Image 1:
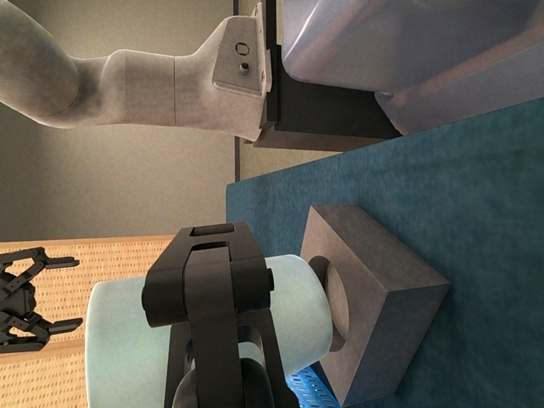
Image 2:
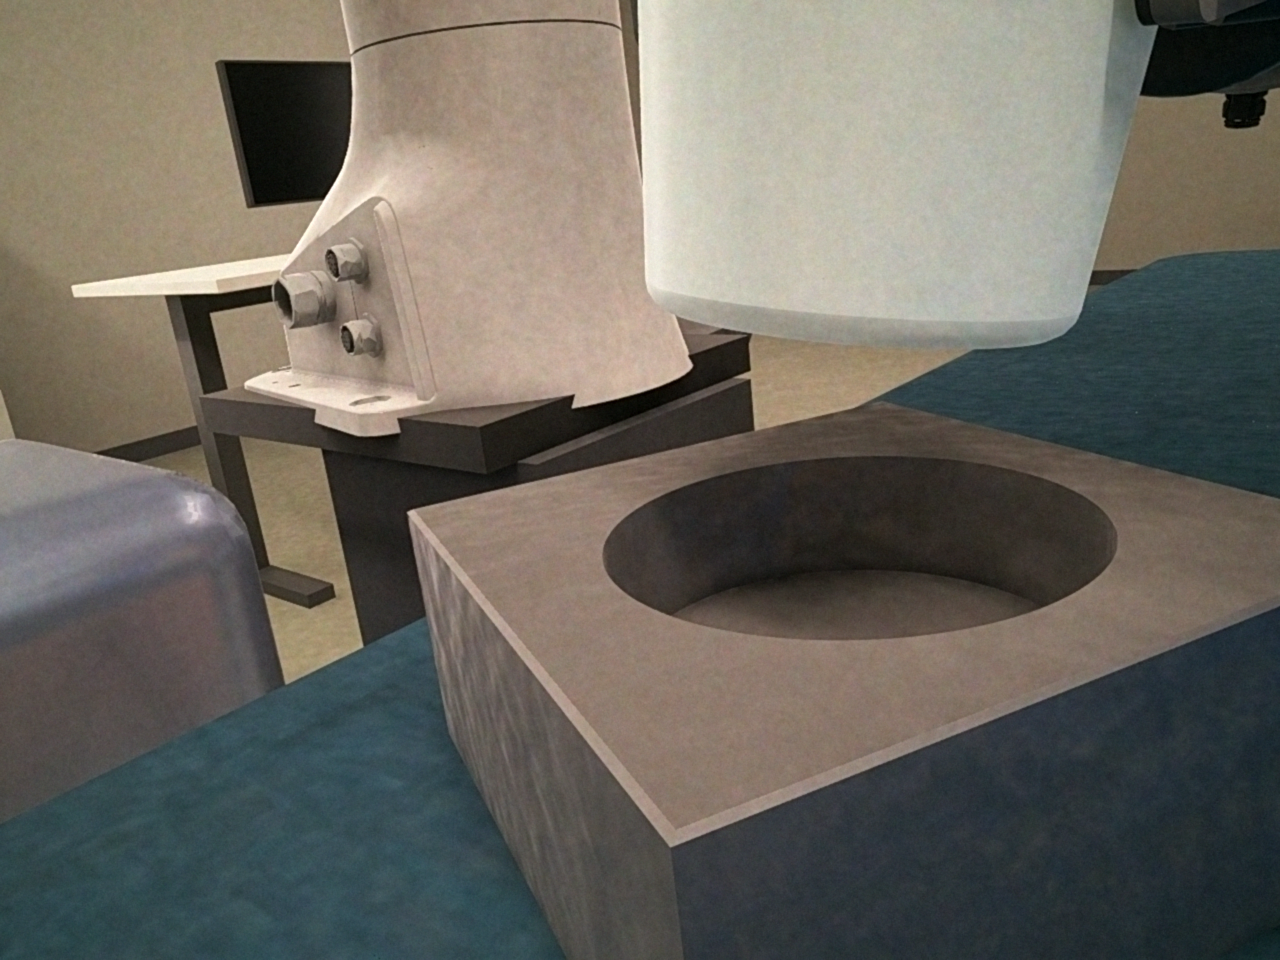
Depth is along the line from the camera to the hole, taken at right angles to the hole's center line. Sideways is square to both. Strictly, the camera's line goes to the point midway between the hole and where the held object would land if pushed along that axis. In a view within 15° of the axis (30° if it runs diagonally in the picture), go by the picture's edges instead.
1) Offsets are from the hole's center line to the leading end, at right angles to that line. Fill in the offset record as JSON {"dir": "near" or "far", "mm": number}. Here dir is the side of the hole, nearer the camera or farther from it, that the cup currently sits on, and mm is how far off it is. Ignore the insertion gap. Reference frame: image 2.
{"dir": "far", "mm": 24.5}
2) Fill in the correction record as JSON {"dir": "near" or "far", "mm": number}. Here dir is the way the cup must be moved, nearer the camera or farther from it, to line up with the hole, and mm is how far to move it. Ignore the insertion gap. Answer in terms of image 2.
{"dir": "near", "mm": 24.5}
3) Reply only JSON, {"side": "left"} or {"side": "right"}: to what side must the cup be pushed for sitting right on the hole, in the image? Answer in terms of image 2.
{"side": "left"}
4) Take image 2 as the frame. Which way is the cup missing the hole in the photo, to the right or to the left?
It's missing it to the right.
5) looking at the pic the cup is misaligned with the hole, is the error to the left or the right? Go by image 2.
to the right
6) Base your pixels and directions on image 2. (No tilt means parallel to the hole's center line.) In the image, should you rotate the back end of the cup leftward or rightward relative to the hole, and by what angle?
Leftward, 9°
